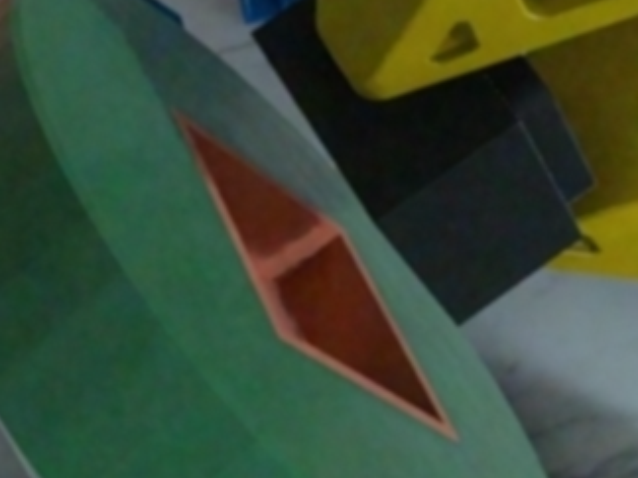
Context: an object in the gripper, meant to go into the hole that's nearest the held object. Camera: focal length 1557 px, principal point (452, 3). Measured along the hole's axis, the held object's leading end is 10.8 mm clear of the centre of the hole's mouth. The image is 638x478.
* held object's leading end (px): (355, 183)
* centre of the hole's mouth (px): (315, 274)
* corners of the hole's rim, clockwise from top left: (185, 123), (339, 232), (445, 425), (284, 329)
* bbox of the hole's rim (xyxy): [185, 123, 445, 425]
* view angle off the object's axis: 88 degrees
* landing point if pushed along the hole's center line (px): (287, 240)

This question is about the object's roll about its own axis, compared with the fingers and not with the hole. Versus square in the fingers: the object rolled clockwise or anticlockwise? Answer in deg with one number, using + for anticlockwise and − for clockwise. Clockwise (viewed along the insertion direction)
+7

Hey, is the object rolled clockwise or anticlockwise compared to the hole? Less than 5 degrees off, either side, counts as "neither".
anticlockwise

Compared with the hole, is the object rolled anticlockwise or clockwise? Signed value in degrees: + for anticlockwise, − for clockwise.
+8

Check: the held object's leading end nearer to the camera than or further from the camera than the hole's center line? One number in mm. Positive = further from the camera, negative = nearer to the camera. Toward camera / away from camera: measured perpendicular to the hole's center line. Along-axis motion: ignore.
+0.4

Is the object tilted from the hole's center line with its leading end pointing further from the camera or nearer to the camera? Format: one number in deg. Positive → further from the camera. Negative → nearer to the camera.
-9

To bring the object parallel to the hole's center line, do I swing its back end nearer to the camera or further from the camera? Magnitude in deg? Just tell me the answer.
9 degrees nearer

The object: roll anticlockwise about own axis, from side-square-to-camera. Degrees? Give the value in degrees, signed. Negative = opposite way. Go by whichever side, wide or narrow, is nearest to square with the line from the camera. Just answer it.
-33
